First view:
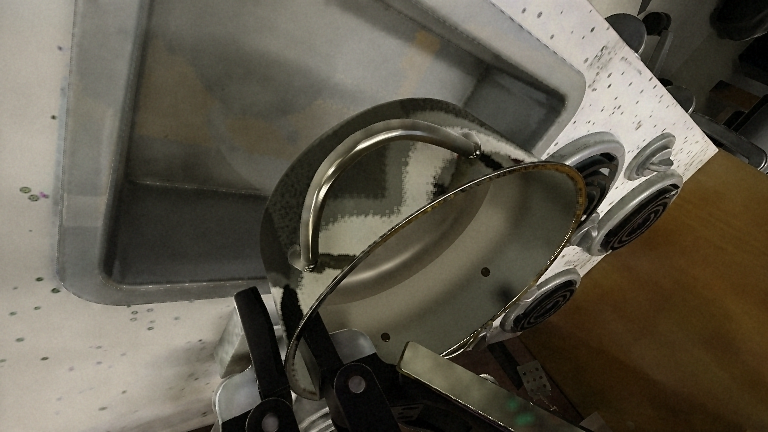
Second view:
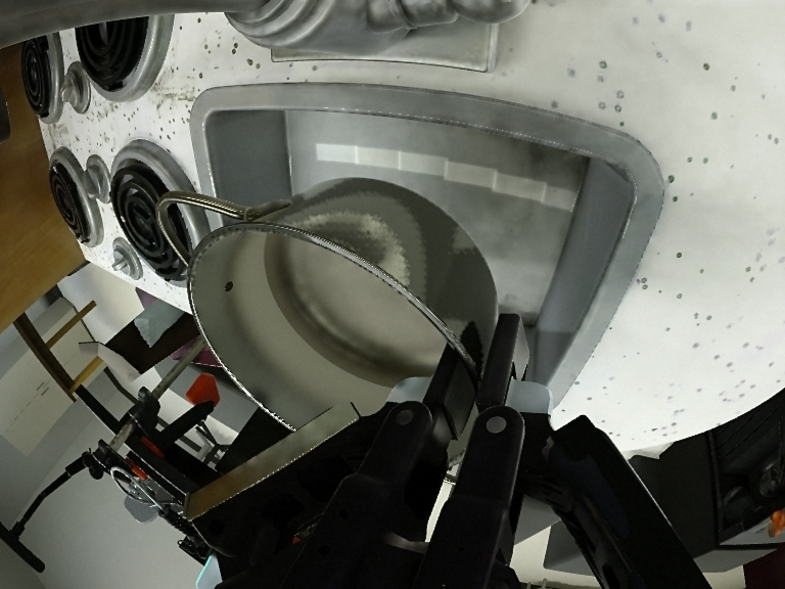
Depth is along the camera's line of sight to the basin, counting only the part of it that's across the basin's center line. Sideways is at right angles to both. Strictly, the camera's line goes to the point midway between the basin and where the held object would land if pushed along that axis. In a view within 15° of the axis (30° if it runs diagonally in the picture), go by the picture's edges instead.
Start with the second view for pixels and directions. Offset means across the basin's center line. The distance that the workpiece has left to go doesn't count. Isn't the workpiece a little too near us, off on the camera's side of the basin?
Yes
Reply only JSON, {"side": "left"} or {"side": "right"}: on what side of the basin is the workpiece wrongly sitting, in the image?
{"side": "right"}
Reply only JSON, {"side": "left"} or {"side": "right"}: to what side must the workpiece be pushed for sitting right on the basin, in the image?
{"side": "left"}
